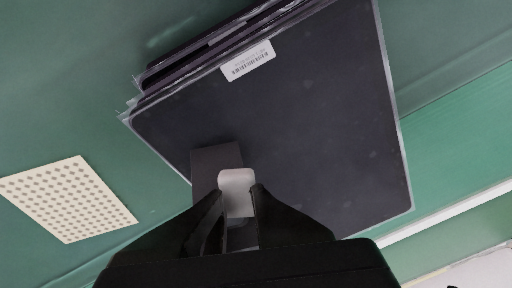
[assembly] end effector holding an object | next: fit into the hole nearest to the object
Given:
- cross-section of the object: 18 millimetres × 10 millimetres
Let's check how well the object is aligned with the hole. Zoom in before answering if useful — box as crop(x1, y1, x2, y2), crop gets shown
crop(200, 130, 330, 260)
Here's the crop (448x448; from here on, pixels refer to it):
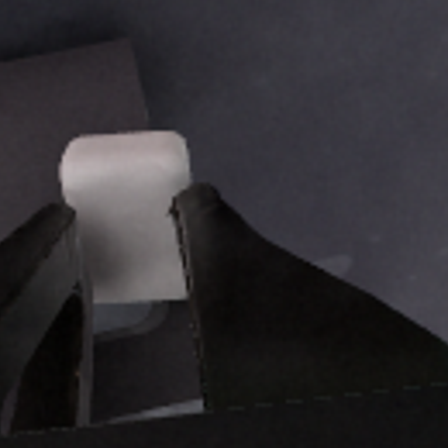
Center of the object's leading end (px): (144, 288)
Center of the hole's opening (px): (80, 296)
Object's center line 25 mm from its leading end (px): (122, 149)
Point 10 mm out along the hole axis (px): (69, 260)
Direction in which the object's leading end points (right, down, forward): [0.11, 0.90, 0.43]
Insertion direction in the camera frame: [0.08, 0.72, 0.69]
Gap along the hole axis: 2.3 mm
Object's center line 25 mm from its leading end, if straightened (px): (123, 187)
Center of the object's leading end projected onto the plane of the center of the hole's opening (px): (146, 296)

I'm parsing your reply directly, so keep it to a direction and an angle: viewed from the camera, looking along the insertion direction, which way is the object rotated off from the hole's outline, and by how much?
clockwise 12.3°

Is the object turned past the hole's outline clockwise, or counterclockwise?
clockwise

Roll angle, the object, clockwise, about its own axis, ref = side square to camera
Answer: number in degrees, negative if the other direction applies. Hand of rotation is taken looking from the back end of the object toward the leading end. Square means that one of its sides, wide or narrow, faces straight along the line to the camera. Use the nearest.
11.4

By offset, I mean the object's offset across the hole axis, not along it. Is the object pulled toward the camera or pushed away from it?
pulled

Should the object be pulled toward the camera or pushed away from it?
pushed

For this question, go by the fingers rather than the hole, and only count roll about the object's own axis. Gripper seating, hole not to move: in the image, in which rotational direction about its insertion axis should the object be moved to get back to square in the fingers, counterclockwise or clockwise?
Counterclockwise

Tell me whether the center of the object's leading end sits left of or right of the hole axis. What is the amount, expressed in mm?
Right, 10.0 mm

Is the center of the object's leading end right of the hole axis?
Yes

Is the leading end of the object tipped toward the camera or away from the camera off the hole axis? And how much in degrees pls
Toward, 18.1°

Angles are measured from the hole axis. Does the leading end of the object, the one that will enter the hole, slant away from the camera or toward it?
toward
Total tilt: 18.3°
